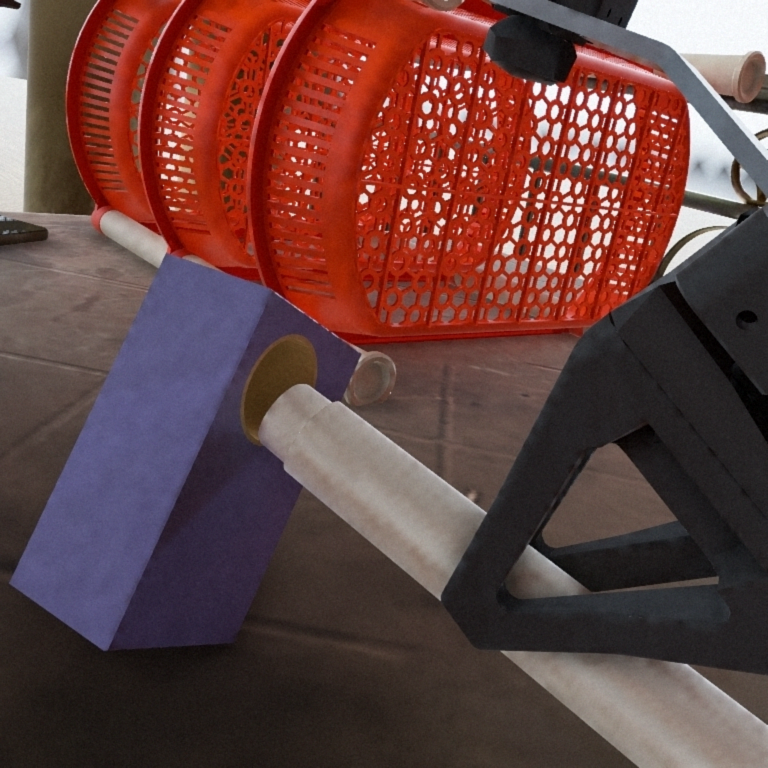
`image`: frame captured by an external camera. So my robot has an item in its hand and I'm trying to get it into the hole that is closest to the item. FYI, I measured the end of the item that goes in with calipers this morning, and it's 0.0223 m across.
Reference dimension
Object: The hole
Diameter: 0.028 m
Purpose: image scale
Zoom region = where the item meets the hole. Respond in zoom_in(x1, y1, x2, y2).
zoom_in(140, 190, 580, 630)
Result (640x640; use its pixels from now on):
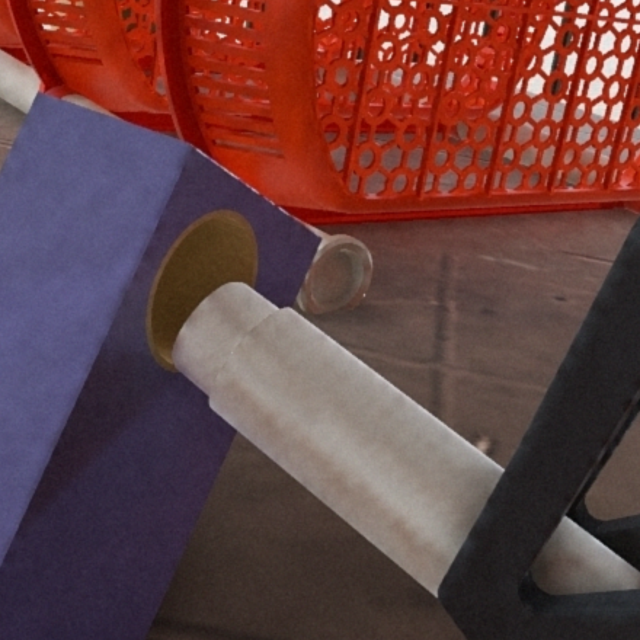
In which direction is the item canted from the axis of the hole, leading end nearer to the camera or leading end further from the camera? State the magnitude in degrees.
Nearer, 12°
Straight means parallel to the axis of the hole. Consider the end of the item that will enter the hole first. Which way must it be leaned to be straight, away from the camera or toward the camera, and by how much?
Away from the camera, 12°
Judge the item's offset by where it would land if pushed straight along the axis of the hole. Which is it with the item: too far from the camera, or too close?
Too close to the camera, 2 mm.
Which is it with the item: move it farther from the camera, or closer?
Move it farther from the camera, 2 mm.
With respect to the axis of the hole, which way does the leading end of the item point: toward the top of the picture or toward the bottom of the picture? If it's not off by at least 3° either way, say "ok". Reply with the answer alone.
Up
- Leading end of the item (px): (207, 323)
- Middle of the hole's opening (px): (205, 292)
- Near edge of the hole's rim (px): (162, 272)
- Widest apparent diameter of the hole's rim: 157 px
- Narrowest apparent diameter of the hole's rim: 88 px
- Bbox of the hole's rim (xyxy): [151, 217, 253, 365]
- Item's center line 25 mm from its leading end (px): (315, 409)
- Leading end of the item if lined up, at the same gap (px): (223, 299)
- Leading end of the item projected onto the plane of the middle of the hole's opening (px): (189, 315)
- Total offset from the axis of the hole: 5 mm
